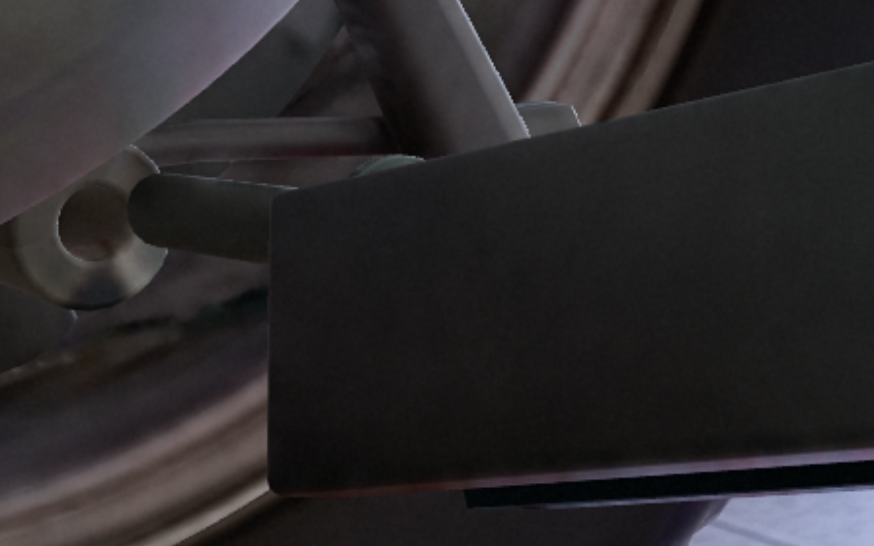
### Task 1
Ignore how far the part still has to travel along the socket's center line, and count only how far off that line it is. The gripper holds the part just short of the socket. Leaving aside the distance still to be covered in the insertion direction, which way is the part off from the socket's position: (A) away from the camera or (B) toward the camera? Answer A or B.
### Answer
B
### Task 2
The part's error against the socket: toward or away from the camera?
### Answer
Toward
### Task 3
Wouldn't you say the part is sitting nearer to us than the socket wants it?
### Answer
Yes
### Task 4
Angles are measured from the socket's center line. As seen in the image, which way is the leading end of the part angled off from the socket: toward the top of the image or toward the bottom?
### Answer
bottom
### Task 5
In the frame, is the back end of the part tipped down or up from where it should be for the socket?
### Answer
up
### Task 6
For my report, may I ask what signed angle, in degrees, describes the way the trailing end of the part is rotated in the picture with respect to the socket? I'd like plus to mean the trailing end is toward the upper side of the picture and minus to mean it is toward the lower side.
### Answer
+4°
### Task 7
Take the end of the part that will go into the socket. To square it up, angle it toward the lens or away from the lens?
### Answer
Toward the lens
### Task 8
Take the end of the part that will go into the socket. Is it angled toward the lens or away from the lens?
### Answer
Away from the lens
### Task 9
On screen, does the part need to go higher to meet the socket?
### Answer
No
